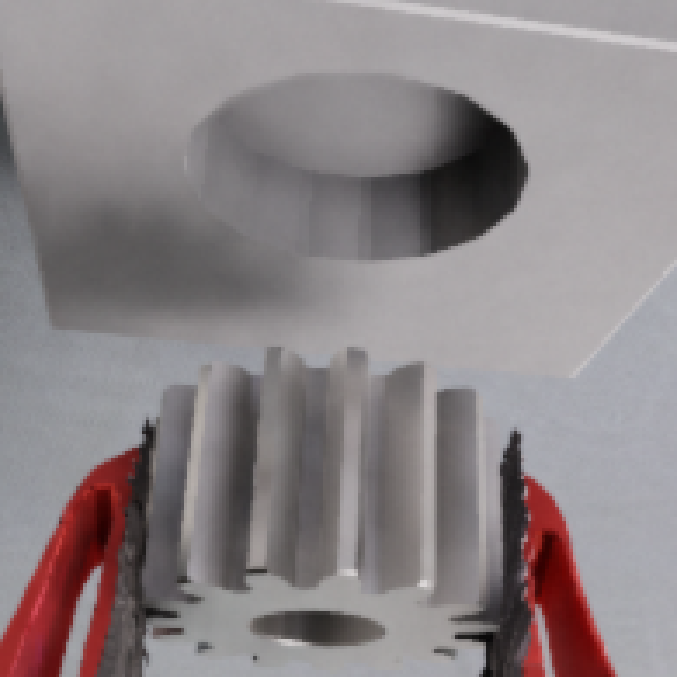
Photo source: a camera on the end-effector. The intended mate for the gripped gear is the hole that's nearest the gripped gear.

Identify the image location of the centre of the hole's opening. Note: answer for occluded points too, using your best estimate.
(356, 179)
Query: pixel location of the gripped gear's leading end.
(327, 427)
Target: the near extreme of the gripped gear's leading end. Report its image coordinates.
(330, 344)
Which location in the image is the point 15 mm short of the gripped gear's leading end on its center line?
(321, 542)
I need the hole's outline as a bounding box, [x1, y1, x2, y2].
[186, 72, 526, 261]
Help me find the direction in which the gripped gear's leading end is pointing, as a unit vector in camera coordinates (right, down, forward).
[0.03, -0.88, 0.47]
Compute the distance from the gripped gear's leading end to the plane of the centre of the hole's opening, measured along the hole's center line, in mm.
34.7
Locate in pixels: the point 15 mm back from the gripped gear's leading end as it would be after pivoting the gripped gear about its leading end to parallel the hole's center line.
(322, 545)
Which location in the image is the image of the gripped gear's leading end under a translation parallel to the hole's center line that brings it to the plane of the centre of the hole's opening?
(338, 189)
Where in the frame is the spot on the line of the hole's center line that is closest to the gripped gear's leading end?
(346, 421)
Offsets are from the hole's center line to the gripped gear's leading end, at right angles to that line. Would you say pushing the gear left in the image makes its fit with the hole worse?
Yes
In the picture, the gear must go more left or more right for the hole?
More right
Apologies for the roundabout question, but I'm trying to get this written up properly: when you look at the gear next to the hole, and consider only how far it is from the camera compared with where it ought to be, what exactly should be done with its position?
Move it closer to the camera
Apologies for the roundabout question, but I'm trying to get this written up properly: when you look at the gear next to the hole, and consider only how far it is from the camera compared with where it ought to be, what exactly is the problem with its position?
It's too far from the camera
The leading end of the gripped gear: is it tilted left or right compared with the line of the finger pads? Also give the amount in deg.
0°
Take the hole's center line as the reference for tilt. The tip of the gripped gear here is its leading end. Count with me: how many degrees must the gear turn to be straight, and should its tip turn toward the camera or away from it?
5 degrees, toward the camera.
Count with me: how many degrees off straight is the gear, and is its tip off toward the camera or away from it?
5 degrees, away from the camera.
